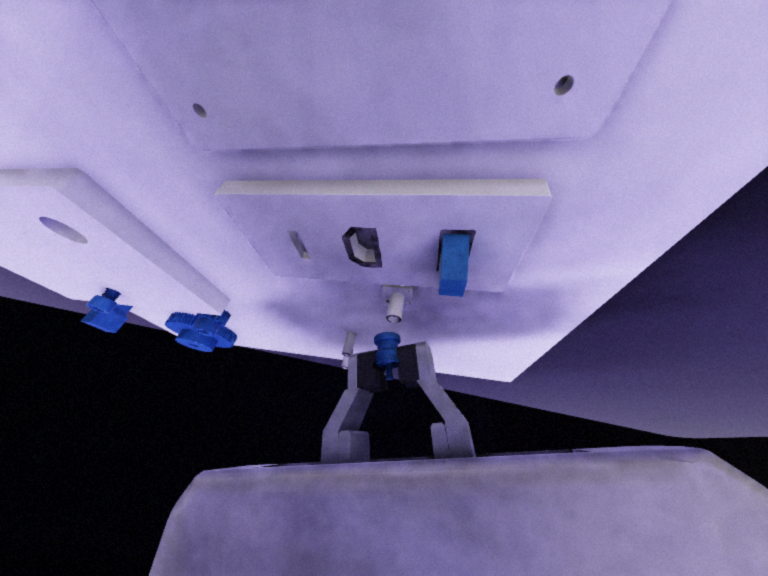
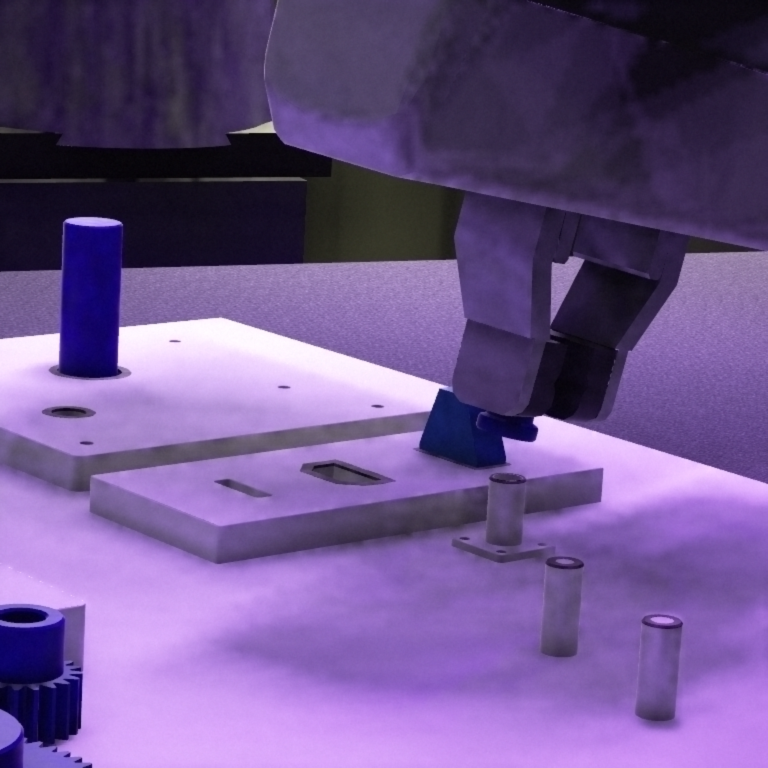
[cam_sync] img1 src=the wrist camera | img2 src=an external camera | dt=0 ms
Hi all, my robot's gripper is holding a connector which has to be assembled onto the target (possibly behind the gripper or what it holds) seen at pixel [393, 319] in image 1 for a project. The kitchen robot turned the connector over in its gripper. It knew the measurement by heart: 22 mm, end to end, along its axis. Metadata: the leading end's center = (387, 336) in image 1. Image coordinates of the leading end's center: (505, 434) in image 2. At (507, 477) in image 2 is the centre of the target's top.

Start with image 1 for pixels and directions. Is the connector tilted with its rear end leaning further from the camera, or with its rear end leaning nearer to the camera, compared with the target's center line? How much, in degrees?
0°

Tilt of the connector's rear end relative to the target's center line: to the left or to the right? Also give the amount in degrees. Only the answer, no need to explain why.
12° right
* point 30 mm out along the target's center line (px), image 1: (384, 375)
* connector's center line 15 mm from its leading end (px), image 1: (388, 365)
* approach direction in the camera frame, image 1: [0.16, -0.81, 0.56]
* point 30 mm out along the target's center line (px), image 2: (516, 346)
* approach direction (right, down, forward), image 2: [-0.06, 0.98, 0.21]
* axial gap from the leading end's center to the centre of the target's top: 0.010 m
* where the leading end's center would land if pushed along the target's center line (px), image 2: (502, 478)
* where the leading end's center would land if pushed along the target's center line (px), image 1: (390, 319)

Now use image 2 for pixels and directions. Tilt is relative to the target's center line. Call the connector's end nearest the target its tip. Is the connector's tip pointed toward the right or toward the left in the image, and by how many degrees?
Toward the left, 10°

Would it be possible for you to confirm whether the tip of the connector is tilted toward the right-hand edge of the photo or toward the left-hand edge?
It is tilted toward the left-hand edge.
